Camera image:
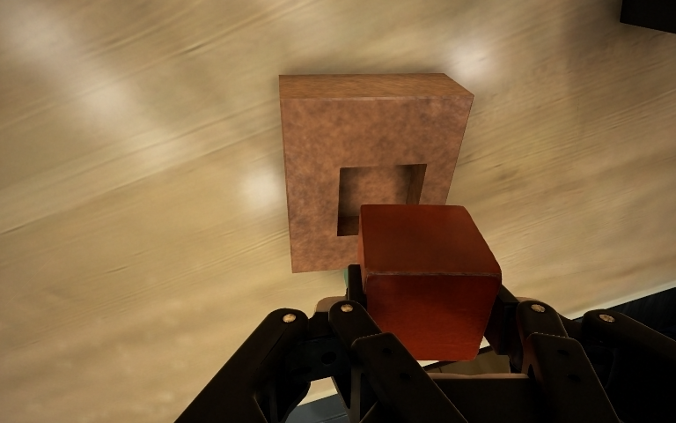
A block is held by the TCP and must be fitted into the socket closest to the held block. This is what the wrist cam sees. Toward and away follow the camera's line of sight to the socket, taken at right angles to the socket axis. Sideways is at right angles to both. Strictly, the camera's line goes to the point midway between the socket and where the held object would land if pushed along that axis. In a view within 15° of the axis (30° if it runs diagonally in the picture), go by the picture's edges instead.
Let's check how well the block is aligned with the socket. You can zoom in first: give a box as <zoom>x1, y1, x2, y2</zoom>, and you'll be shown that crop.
<zoom>270, 70, 570, 370</zoom>
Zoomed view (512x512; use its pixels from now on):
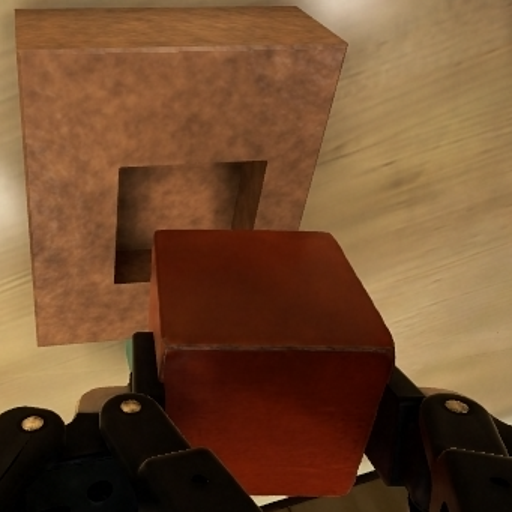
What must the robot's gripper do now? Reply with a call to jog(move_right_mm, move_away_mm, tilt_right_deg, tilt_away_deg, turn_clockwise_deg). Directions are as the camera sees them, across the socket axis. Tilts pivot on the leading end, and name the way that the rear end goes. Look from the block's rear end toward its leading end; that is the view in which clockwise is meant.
jog(-4.0, -0.3, 6, 9, 1)
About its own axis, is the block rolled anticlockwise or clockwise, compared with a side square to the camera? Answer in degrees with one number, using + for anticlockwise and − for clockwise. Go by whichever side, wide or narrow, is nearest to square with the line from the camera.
-18
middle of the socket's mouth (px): (186, 225)
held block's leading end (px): (232, 299)
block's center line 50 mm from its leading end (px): (266, 429)
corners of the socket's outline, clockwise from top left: (118, 167), (268, 160), (243, 274), (113, 284)
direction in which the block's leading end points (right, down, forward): [0.01, -0.52, 0.85]
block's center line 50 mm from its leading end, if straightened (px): (296, 441)
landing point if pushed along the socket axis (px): (197, 221)
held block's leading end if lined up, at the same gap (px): (219, 304)
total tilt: 11°
